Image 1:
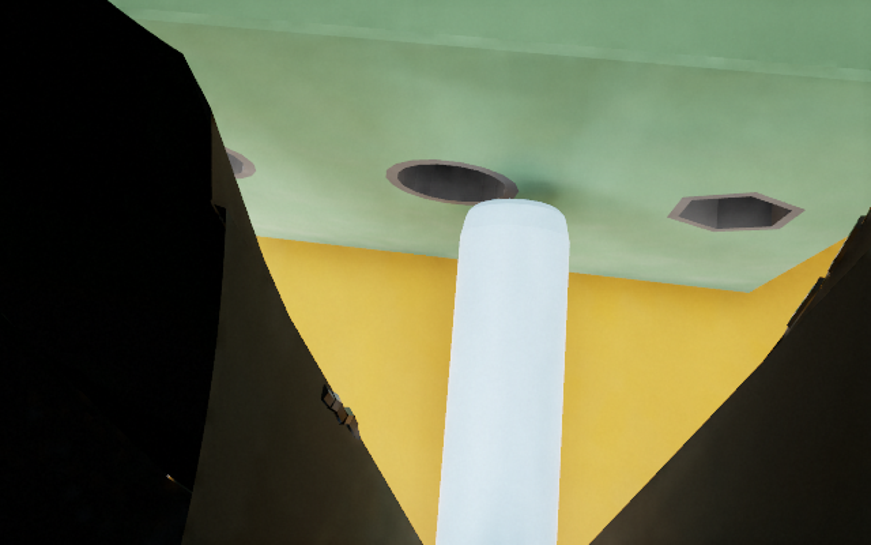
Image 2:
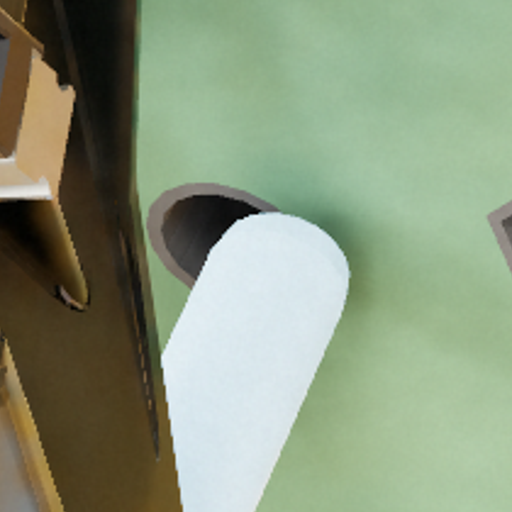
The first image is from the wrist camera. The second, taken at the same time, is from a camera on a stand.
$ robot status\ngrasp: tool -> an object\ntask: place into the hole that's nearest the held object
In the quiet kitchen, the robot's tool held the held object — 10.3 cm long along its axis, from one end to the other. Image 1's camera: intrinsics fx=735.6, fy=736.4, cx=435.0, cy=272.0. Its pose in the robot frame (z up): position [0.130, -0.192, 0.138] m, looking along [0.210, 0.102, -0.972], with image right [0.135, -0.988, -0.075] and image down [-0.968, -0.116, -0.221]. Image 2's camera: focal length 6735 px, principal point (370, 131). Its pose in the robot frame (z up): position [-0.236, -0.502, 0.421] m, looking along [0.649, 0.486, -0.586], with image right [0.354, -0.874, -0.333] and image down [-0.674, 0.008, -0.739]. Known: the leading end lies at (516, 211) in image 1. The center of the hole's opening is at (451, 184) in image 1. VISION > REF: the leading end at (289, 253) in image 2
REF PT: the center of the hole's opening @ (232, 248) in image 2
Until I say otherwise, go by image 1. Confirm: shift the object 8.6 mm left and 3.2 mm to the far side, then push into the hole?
No. Swing the object's tail end 3.1° left, pivoting on its leading end. Then make that move, and slide it straight in.
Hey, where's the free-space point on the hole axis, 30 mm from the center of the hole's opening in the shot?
(419, 416)
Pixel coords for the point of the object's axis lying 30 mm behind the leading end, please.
(501, 459)
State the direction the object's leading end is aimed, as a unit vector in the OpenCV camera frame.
[0.08, -0.97, 0.21]
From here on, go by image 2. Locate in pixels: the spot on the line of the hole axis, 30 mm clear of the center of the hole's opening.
(110, 474)
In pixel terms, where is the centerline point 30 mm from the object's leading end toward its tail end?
(184, 484)
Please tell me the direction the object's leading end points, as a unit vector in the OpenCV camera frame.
[0.30, -0.68, 0.67]
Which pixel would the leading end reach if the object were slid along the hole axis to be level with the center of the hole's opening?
(303, 226)
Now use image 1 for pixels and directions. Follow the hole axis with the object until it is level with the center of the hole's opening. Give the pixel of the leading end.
(519, 184)
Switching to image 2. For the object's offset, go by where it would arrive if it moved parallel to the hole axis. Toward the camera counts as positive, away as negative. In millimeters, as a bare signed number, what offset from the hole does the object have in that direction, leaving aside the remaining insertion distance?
7.7
